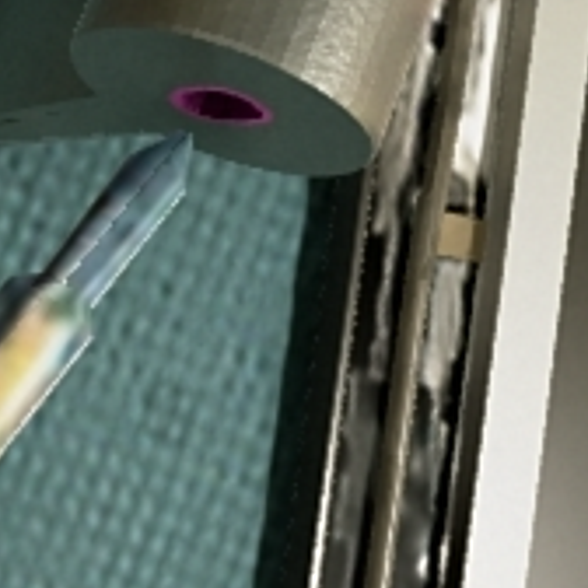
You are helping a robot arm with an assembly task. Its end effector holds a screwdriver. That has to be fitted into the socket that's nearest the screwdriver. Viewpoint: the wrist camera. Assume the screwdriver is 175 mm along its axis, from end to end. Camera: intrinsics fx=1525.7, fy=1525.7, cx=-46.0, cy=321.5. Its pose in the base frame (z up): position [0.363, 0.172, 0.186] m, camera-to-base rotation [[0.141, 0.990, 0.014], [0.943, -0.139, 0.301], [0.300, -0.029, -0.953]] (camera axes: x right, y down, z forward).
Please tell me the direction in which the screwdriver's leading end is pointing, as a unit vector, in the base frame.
[-0.71, 0.69, 0.14]
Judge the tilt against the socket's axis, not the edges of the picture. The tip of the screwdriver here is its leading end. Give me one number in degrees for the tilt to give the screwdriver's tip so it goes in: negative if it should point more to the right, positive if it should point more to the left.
+14.5°
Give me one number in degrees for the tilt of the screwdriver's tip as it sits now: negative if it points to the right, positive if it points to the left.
-14.5°
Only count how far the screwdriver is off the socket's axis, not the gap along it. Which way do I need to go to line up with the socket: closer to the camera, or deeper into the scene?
Closer to the camera.
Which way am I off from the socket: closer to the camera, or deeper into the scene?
Deeper into the scene.
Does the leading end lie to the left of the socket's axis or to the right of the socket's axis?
left
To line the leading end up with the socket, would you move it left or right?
right
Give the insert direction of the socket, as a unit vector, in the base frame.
[-0.85, 0.53, 0.00]
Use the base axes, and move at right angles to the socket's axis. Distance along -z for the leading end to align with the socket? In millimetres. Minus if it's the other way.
-3.9
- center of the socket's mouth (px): x=218, y=106
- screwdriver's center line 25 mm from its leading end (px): x=33, y=338
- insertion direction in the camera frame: [0.38, -0.91, 0.15]
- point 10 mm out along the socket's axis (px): x=180, y=201
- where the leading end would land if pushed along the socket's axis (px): x=194, y=110
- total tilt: 14.8°
